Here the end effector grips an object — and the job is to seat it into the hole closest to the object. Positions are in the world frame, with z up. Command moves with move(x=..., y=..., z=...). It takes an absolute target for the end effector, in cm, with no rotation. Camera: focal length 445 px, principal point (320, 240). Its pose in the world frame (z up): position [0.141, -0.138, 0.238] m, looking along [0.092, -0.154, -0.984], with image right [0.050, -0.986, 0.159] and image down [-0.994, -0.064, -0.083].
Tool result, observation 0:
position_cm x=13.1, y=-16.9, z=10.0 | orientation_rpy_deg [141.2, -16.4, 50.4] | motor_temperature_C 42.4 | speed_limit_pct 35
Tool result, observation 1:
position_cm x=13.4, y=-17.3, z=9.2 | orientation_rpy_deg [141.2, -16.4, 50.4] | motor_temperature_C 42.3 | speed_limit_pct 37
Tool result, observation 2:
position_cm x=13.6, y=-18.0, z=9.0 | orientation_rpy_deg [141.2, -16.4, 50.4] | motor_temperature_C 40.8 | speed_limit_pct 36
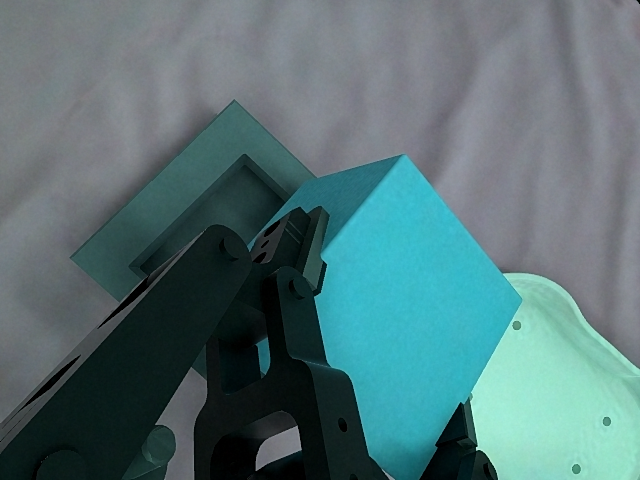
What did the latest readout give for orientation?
[141.2, -16.4, 50.4]
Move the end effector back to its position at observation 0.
move(x=13.1, y=-16.9, z=10.0)
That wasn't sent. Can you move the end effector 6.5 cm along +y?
move(x=13.6, y=-11.5, z=9.0)
